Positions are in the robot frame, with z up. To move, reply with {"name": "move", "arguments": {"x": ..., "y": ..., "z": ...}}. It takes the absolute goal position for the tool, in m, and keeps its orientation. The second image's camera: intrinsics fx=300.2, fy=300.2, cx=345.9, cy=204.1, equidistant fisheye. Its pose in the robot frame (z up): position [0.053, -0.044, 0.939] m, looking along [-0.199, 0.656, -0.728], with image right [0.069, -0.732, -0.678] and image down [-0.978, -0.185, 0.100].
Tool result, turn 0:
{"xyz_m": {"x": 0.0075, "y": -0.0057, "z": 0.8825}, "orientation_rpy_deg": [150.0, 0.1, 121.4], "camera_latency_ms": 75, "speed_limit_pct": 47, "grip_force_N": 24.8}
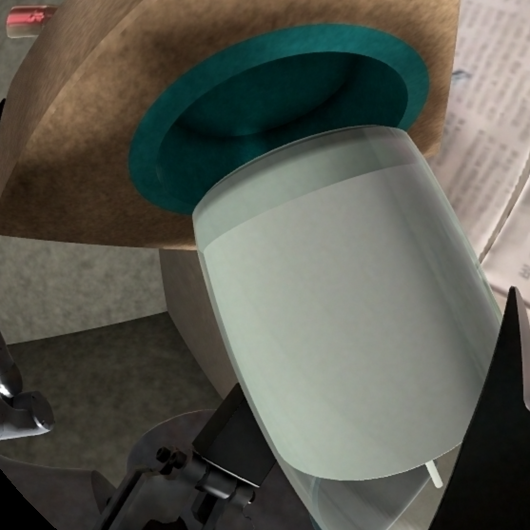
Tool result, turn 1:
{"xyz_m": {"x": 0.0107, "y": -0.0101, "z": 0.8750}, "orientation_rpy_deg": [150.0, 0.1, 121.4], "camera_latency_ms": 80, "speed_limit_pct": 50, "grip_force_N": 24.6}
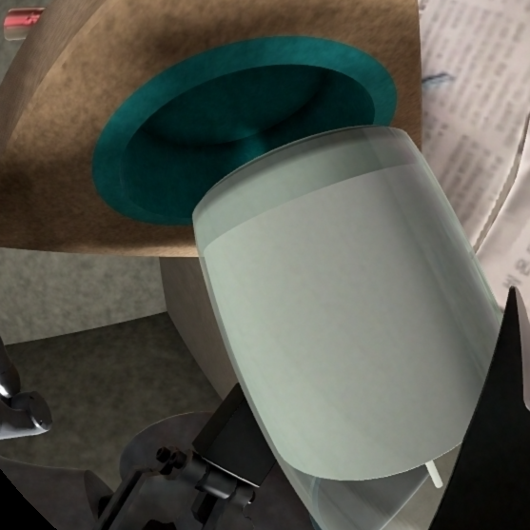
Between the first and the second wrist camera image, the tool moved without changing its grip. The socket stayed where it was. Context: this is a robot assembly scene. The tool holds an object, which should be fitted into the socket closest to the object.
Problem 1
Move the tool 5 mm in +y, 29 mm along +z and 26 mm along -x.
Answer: {"name": "move", "arguments": {"x": -0.0153, "y": -0.0051, "z": 0.9040}}

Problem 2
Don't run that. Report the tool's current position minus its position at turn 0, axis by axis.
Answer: {"x": 0.0032, "y": -0.0044, "z": -0.0075}

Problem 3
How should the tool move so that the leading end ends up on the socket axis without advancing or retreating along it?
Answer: {"name": "move", "arguments": {"x": 0.0074, "y": -0.0055, "z": 0.8828}}
